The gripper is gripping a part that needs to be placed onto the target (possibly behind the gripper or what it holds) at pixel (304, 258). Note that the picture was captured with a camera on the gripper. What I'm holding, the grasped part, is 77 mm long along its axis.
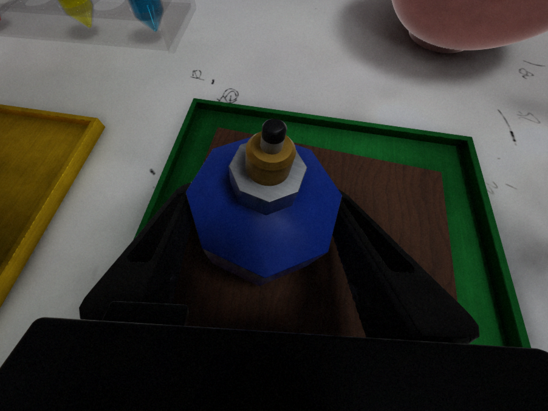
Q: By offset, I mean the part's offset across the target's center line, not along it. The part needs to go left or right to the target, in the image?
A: Right
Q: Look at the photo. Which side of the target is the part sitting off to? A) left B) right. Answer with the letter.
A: A
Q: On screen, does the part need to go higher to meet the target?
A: No
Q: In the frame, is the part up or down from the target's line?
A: It's up from the line in the frame.
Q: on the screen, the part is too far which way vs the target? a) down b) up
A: b
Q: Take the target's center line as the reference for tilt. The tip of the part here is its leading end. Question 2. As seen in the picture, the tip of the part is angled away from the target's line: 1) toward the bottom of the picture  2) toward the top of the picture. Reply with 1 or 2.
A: 1
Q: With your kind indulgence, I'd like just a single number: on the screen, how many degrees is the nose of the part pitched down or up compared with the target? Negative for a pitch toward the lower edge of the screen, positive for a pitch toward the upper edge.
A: -3°
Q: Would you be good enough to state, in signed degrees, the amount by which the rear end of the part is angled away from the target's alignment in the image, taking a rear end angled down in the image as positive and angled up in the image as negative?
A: -3°
